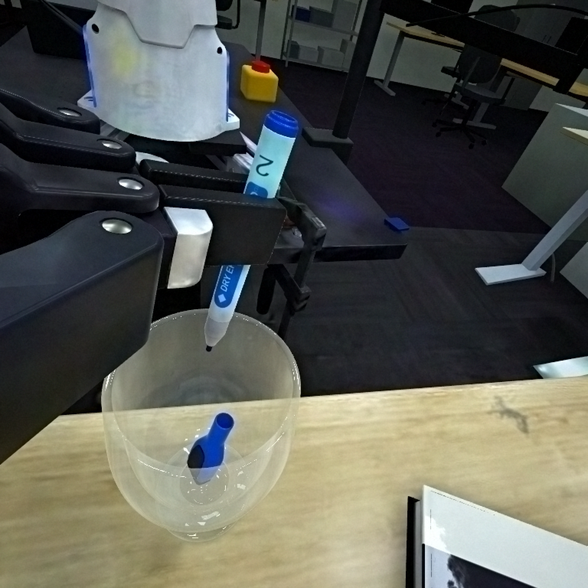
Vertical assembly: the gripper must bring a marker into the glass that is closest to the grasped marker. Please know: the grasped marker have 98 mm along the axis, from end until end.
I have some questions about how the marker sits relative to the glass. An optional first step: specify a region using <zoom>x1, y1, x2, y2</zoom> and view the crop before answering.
<zoom>70, 220, 380, 530</zoom>
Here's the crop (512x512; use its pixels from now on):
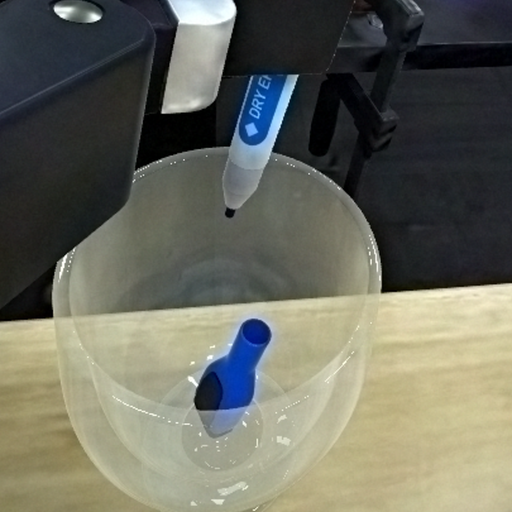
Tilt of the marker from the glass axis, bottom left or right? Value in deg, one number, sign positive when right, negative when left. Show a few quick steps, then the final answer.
Bottom at (228, 216)
30 mm back along its center line: (256, 131)
If it were straight, that would be at (231, 135)
The difference has a component of 25.1 px right
At about 4.46 px/mm, that's 25.1 / 4.46 = 5.6 mm
Its back end leans asin(5.6 / 30) = 11° that way, so its bottom points left
Answer: -11
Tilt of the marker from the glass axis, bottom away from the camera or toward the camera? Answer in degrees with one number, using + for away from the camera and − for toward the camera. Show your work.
If it were straight, the marker would be seen about 37° from end-on
It's seen about 42° from end-on
Its back end leans 42 - 37 = 5° away from the camera, so its bottom points toward the camera
Answer: -5
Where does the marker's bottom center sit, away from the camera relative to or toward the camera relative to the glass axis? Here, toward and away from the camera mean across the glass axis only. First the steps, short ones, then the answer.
Bottom at (228, 216), glass at (229, 258)
Gap along the axis ≈ 1.7 mm
Pushed straight in, it lands at (228, 220)
Its miss has a component of 38.2 px away from the camera
Scale that way ≈ 3.25 px/mm
Offset = 38.2 / 3.25 = 11.8 mm
Answer: Away
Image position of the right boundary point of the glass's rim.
(368, 254)
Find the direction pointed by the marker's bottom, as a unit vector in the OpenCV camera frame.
[-0.36, 0.75, 0.56]
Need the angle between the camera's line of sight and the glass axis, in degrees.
33°
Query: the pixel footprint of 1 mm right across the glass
4.1
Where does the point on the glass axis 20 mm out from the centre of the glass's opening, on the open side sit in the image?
(230, 208)
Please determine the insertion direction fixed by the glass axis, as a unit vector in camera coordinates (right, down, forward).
[-0.19, 0.72, 0.67]
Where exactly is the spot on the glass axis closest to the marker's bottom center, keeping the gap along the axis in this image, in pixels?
(229, 254)
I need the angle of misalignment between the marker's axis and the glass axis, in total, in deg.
12°
